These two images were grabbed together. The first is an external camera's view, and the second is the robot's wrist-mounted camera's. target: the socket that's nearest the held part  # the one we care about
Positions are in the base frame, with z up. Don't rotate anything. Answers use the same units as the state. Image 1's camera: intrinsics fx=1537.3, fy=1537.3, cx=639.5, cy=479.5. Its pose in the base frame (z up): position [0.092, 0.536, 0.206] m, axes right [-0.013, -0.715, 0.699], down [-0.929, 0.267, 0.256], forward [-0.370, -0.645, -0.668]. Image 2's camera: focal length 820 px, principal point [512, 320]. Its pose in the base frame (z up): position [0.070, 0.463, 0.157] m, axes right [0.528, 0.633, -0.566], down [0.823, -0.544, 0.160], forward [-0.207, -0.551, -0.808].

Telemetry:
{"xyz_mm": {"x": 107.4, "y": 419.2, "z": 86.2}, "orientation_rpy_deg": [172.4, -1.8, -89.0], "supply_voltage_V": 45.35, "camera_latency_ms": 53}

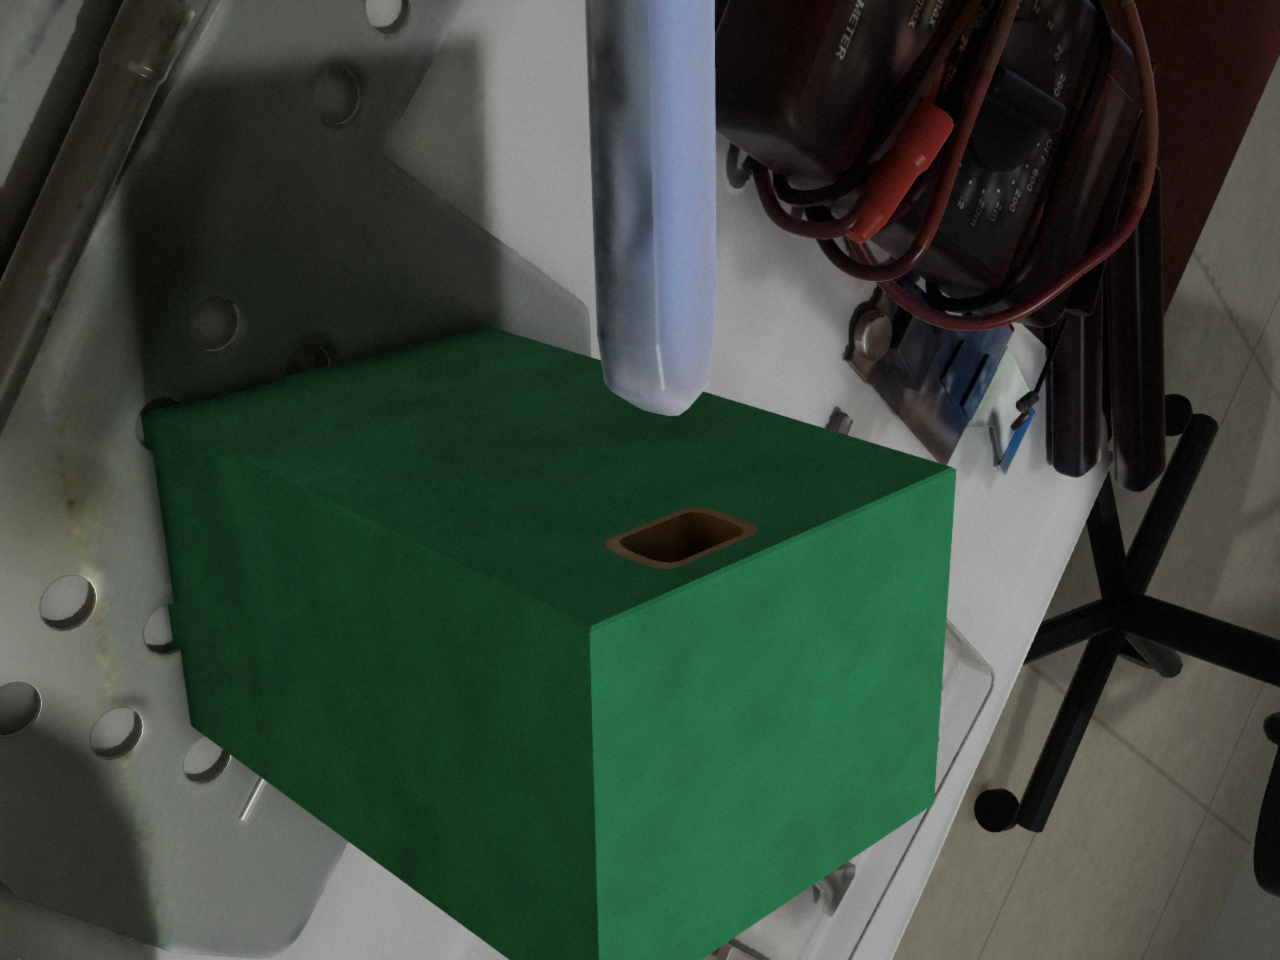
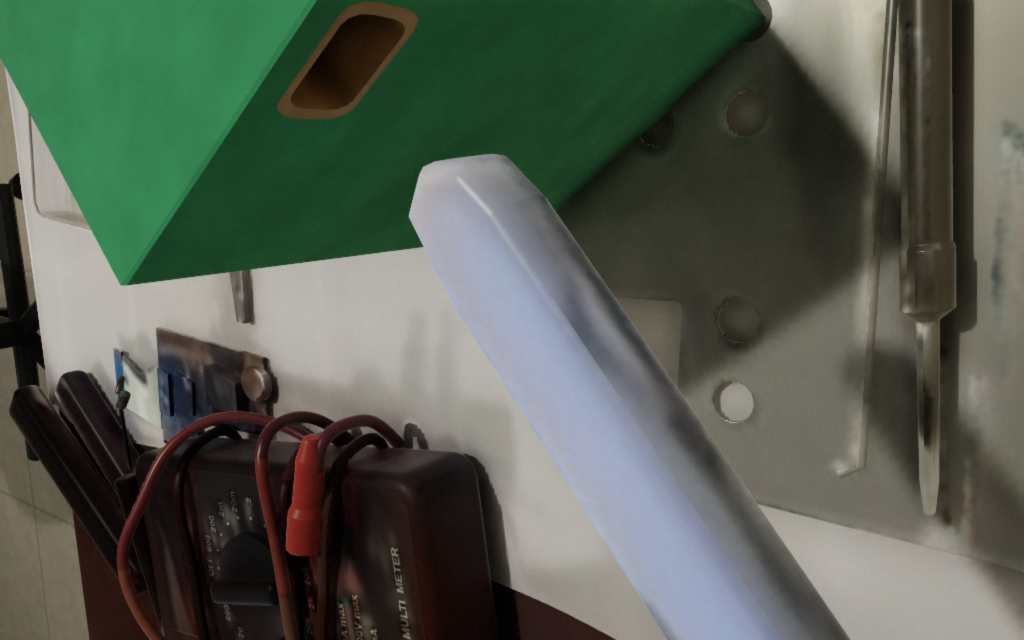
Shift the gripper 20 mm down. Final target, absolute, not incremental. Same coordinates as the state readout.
{"x": 107.4, "y": 419.2, "z": 66.2}
